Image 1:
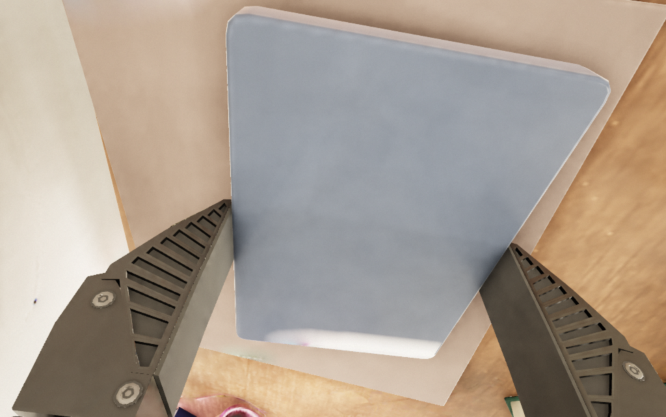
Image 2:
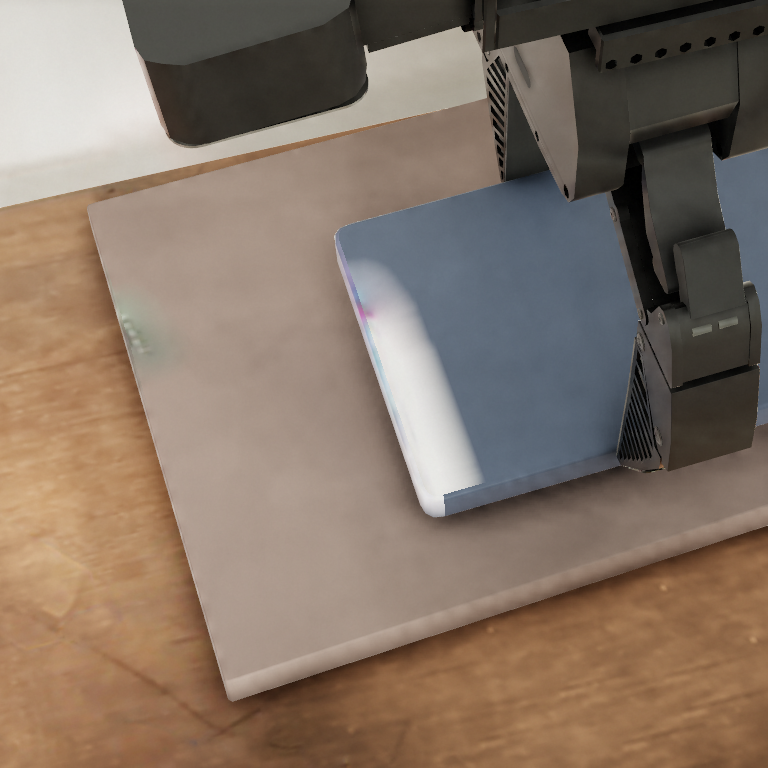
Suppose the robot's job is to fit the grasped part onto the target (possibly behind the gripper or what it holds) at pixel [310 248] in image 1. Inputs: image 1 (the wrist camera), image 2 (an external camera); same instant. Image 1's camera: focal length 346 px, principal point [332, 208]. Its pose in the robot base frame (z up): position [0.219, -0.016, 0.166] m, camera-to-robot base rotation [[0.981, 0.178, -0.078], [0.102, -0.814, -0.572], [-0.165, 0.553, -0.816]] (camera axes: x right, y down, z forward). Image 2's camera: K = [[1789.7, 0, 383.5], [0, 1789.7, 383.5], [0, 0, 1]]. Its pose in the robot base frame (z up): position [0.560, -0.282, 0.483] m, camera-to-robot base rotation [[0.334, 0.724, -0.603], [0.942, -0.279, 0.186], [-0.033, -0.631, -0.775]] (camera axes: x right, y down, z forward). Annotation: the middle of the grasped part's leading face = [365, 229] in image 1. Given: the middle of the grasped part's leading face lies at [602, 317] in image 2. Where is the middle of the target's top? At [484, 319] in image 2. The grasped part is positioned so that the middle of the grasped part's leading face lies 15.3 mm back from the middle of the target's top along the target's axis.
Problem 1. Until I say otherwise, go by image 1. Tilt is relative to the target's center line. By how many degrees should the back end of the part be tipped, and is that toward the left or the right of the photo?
8.7°, toward the left.
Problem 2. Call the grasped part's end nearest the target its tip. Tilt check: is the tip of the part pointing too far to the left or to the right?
left
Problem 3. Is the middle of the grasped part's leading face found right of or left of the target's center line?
Right
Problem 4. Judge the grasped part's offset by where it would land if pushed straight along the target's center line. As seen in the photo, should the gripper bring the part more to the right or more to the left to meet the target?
It should bring it more to the left.
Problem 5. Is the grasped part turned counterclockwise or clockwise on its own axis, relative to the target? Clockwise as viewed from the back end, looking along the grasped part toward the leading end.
Clockwise
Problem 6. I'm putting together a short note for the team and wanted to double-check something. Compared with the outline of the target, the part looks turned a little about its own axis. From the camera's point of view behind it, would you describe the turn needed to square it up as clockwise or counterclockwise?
Counterclockwise
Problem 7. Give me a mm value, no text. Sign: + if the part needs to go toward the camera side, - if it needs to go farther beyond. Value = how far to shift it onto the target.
-32.3
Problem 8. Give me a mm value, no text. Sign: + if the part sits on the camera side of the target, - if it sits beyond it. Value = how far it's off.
32.3
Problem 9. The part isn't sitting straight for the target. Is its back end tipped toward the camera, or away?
Away
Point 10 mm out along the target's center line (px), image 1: [305, 261]
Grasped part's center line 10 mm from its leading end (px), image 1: [367, 246]
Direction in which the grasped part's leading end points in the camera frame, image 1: [0.03, -0.63, 0.78]
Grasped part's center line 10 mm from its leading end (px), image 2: [604, 300]
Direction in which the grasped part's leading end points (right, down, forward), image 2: [0.05, 0.50, 0.87]
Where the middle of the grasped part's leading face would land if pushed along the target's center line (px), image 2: [599, 348]
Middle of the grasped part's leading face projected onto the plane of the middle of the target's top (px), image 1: [368, 208]
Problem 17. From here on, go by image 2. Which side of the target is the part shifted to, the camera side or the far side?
The camera side, 10.1 mm.
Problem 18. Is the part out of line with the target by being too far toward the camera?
Yes
